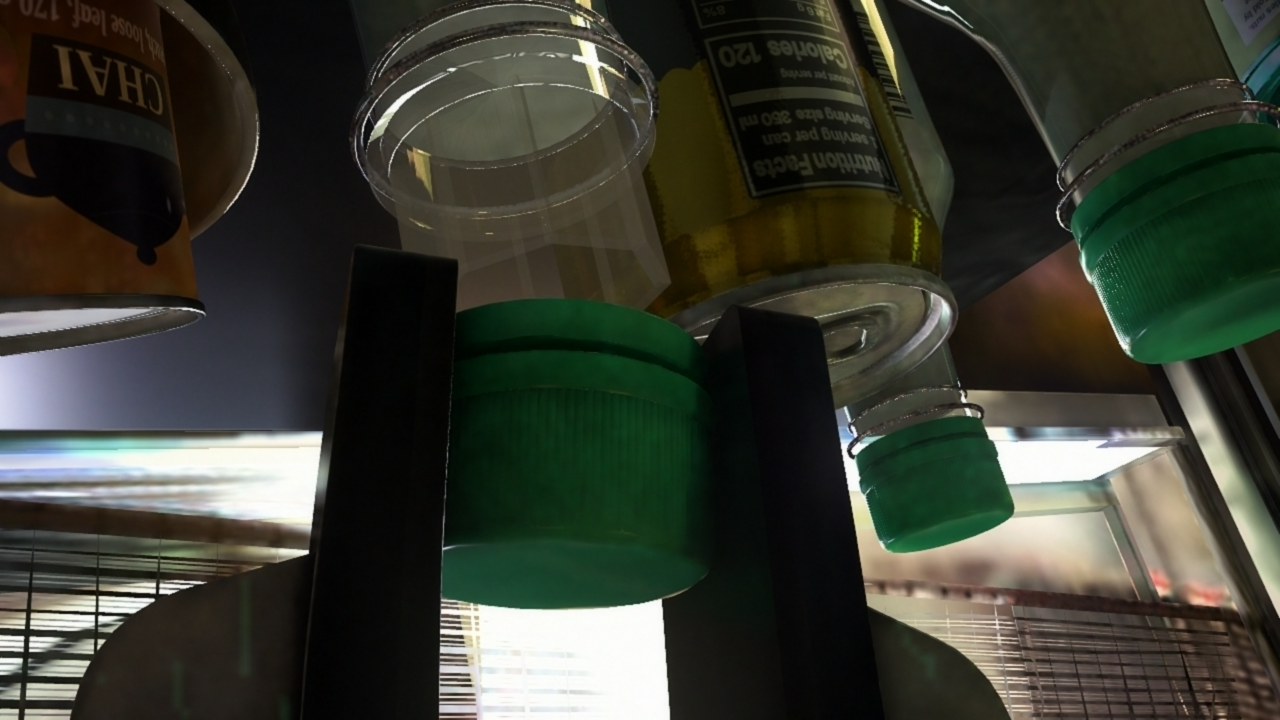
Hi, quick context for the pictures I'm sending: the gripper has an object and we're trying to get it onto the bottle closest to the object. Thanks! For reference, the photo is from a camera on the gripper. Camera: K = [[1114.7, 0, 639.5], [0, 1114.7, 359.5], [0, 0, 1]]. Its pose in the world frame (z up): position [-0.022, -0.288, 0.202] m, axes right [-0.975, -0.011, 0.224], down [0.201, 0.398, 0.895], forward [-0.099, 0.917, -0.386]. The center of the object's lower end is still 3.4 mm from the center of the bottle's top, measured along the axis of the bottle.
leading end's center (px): (558, 365)
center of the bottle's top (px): (545, 301)
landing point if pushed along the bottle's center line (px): (550, 329)
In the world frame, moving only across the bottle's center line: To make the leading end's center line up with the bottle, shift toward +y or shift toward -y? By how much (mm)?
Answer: 5 mm -y
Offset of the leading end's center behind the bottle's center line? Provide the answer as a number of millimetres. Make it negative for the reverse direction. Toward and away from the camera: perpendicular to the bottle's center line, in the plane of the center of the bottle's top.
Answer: 5
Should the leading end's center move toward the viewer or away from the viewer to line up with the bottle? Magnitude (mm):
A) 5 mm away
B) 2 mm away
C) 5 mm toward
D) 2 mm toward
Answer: C
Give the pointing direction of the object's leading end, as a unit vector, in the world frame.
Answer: [-0.22, 0.02, -0.98]
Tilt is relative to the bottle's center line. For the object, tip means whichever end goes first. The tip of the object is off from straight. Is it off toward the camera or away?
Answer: away
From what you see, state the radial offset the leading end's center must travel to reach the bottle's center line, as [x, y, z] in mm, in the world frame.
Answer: [0.1, -5.5, 0.0]
